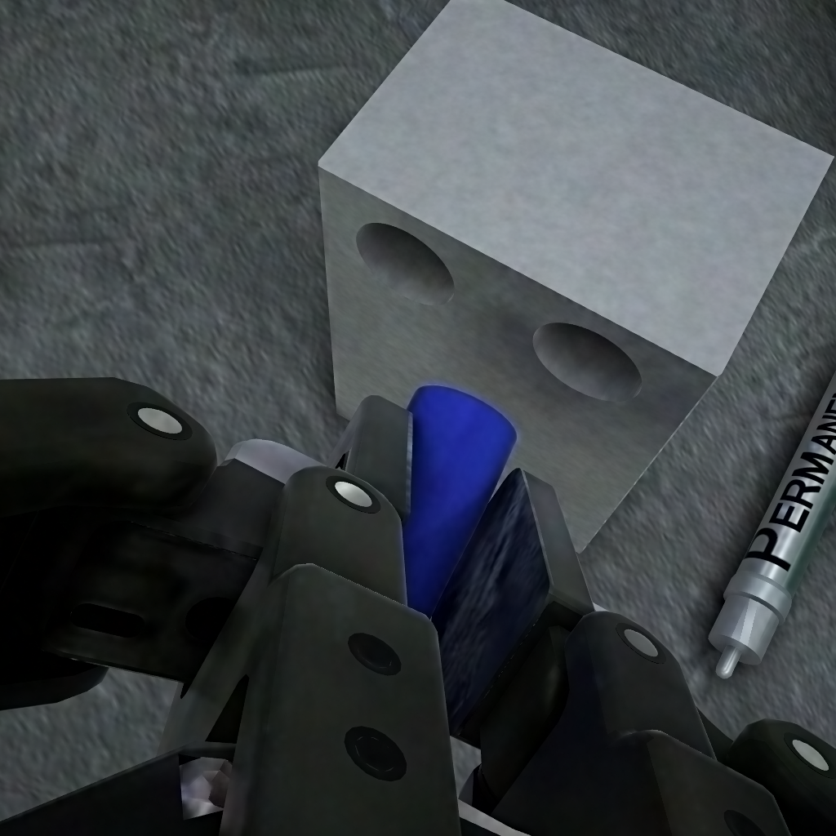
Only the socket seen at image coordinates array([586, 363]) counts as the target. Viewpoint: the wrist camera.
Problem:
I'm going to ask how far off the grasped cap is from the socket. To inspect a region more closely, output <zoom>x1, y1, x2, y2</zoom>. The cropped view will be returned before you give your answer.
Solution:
<zoom>330, 160, 710, 540</zoom>
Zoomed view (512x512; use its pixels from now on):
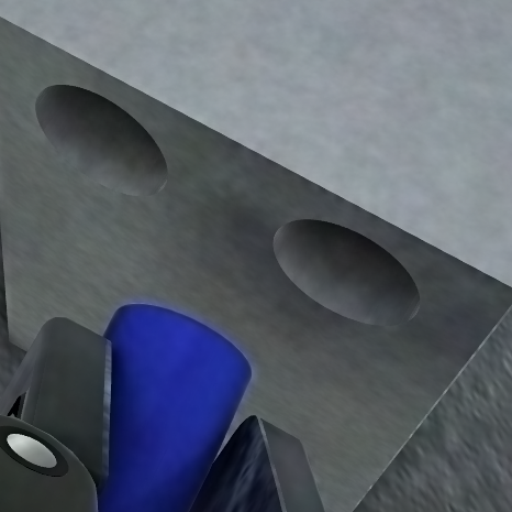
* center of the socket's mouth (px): (344, 274)
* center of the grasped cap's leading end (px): (184, 340)
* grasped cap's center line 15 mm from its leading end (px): (126, 461)
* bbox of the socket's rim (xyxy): [273, 219, 420, 325]
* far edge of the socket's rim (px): (322, 305)
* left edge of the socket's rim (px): (275, 232)
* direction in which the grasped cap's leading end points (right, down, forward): [0.43, -0.85, 0.30]
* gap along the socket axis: 16.0 mm
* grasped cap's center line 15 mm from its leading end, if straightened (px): (114, 451)
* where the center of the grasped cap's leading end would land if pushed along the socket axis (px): (253, 233)
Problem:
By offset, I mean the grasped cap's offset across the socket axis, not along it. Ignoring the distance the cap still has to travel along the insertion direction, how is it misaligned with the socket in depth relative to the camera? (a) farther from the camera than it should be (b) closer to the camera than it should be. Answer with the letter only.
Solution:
a
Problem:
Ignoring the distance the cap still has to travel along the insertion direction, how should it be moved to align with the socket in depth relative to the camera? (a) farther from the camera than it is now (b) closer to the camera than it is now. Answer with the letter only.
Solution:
b
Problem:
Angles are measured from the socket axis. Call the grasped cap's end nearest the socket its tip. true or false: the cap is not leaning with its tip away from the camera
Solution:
true
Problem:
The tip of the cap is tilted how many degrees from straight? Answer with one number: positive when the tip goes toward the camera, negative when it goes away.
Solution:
+4°
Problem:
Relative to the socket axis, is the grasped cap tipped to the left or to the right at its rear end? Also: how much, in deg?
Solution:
6 deg right
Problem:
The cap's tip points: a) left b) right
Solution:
a
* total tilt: 7 deg
